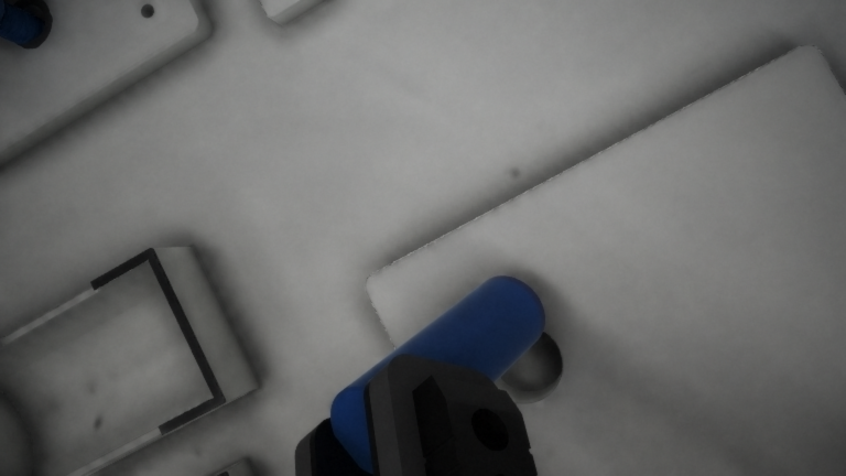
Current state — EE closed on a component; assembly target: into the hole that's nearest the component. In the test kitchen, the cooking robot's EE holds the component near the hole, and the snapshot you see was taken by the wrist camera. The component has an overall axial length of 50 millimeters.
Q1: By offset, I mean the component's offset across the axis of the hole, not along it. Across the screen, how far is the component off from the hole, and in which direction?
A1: 1.8 mm to the left
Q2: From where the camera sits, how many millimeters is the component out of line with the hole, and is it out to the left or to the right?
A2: 1.8 mm, to the left
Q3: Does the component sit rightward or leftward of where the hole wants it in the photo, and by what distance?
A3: Leftward, 1.8 mm
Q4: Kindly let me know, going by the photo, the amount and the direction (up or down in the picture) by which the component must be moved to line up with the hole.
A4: Down, 11.8 mm
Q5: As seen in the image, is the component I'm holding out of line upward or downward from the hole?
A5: upward
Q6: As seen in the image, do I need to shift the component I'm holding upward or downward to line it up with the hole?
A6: downward
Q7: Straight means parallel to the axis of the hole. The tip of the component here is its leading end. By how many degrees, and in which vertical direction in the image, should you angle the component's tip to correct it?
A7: 18° down
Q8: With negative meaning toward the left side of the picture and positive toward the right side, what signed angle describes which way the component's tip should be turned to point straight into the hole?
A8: -20°
